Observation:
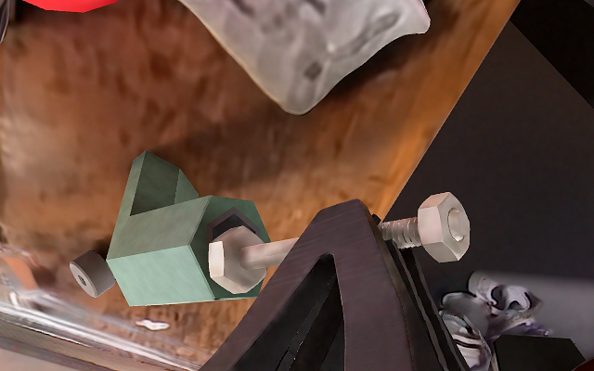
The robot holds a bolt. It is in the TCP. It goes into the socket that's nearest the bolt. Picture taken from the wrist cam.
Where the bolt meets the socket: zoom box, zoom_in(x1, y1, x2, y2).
zoom_in(50, 21, 400, 371)
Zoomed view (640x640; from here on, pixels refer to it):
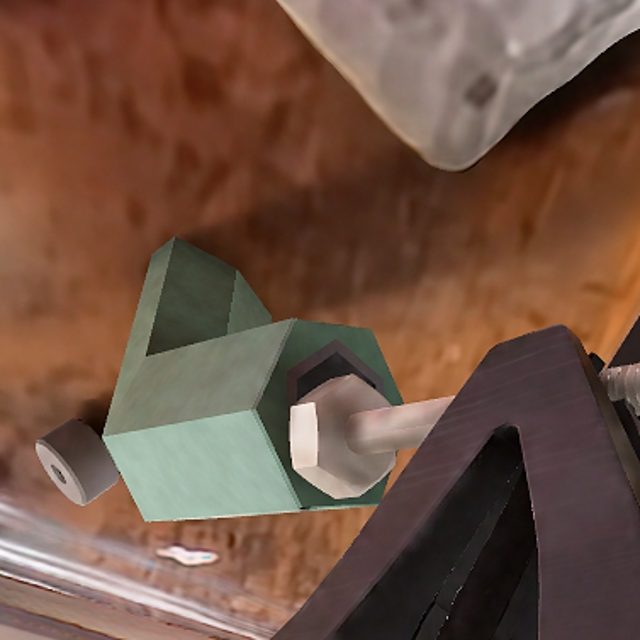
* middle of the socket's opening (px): x=338, y=413
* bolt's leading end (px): x=329, y=438
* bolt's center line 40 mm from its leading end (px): x=554, y=403
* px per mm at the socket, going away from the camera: 5.0
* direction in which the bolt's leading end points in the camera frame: [-0.74, 0.19, 0.65]
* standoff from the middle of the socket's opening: 0.002 m
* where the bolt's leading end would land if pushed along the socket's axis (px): x=320, y=440
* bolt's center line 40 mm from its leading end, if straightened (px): x=559, y=405
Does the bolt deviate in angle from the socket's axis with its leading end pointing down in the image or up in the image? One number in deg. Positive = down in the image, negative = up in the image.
+0.6
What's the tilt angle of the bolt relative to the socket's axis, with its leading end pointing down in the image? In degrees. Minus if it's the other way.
+0.6
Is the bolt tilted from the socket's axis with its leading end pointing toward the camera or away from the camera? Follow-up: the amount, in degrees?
away, 1.4°
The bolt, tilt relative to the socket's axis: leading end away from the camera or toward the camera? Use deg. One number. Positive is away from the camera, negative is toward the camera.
+1.4
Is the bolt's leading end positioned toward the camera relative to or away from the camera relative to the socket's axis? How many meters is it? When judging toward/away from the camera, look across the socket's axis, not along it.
toward, 0.004 m
